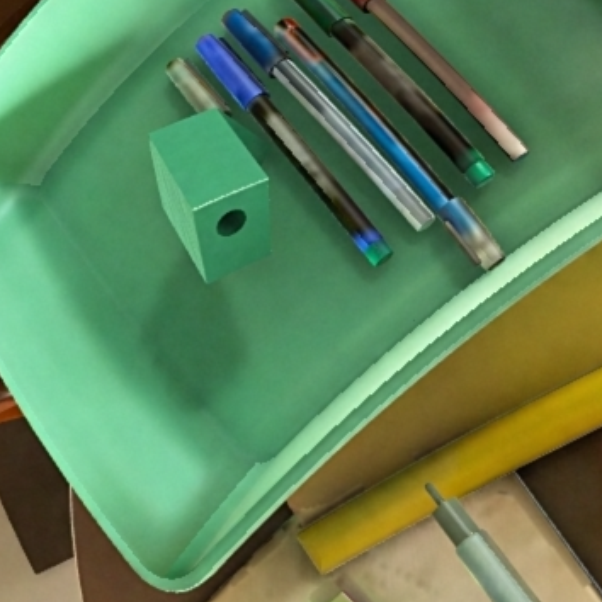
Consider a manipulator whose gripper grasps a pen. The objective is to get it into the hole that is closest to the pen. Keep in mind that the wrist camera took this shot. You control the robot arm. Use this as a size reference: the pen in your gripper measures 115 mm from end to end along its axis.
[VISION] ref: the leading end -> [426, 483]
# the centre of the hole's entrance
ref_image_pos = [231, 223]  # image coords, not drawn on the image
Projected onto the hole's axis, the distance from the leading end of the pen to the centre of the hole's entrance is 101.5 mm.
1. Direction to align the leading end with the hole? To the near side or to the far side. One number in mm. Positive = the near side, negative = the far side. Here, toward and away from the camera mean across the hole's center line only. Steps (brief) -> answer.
Leading end at [426, 483], hole at [231, 223]
Gap along the axis ≈ 101.5 mm
Pushed straight in, it lands at [250, 229]
Its miss has a component of 16.2 px to the far side
Scale that way ≈ 2.05 px/mm
Offset = 16.2 / 2.05 = 7.9 mm
Answer: 7.9
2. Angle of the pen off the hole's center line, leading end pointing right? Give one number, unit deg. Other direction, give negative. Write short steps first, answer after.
Leading end at [426, 483]
30 mm back along its center line: [497, 577]
If it were straight, that would be at [495, 579]
The difference has a component of 2.6 px right
At about 4.02 px/mm, that's 2.6 / 4.02 = 0.6 mm
Its tail end leans asin(0.6 / 30) = 1° that way, so its leading end points left
Answer: -1
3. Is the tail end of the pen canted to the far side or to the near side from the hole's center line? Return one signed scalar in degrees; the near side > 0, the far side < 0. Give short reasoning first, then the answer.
If it were straight, the pen would be seen about 77° from end-on
It's seen about 74° from end-on
Its tail end leans 77 - 74 = 3° to the near side, so its leading end points to the far side
Answer: 3
